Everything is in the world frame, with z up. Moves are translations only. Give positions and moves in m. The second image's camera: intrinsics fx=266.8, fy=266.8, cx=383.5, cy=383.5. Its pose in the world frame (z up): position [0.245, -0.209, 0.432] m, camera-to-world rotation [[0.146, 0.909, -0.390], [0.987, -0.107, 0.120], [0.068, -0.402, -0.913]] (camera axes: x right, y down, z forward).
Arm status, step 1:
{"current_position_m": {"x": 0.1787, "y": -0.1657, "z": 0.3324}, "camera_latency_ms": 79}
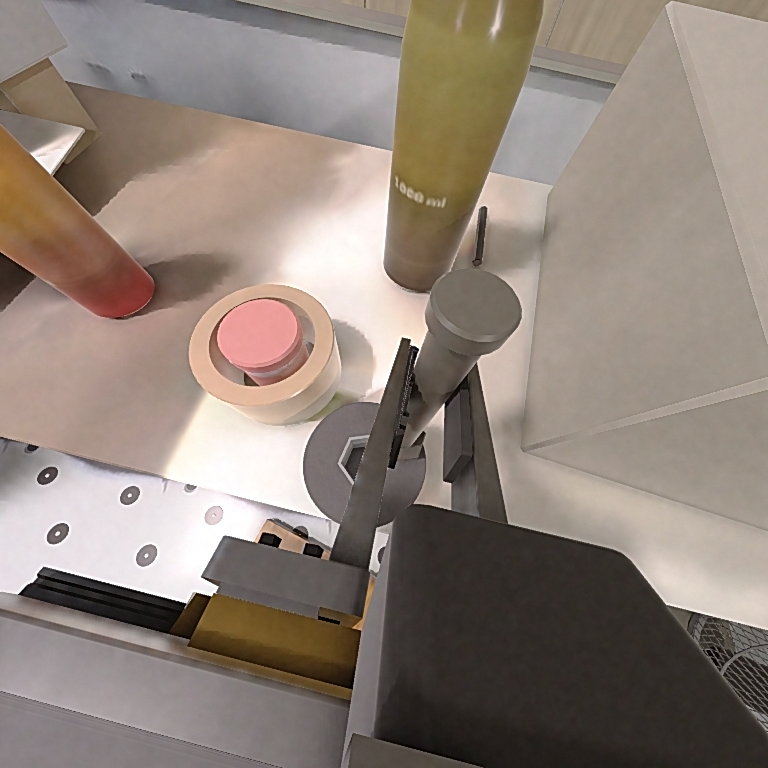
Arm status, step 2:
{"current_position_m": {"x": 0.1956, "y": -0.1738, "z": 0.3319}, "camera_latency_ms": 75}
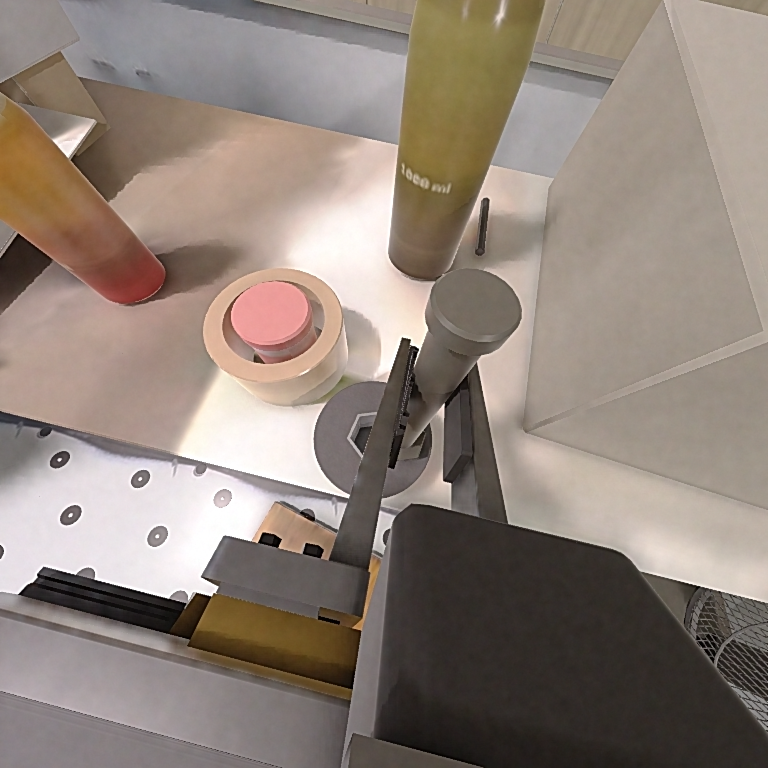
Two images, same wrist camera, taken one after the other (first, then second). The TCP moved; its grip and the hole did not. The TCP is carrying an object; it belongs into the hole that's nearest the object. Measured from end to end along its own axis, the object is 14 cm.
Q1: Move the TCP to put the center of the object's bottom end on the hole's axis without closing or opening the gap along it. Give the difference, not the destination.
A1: {"x": -0.0074, "y": -0.0182, "z": 0.0000}
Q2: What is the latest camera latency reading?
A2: 75 ms
